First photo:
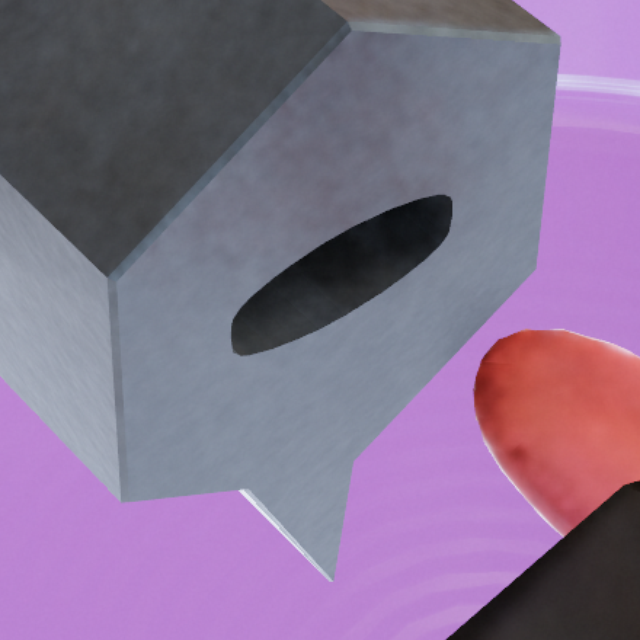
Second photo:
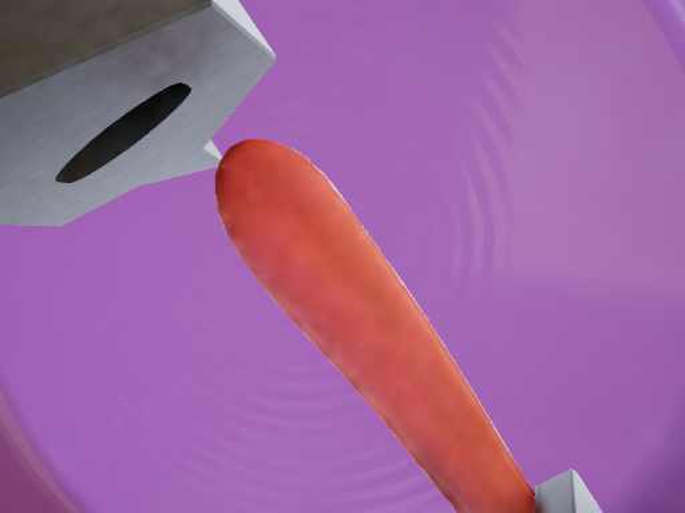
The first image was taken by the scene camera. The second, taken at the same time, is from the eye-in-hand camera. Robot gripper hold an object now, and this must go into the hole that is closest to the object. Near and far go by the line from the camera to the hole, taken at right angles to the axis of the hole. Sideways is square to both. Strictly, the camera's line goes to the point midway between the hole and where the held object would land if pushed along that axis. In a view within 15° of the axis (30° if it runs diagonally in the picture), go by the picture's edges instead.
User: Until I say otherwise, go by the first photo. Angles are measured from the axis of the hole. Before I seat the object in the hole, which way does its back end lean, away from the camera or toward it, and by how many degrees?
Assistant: Away from the camera, by 5 degrees.
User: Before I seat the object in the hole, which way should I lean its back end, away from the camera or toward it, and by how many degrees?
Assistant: Toward the camera, by 5 degrees.
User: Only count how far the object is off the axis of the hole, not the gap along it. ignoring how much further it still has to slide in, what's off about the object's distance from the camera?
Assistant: it's too far
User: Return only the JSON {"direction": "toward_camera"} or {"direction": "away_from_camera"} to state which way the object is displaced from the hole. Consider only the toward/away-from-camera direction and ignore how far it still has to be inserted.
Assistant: {"direction": "away_from_camera"}
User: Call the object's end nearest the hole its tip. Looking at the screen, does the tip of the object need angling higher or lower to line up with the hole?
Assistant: Lower
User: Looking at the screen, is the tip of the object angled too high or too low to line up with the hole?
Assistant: Too high
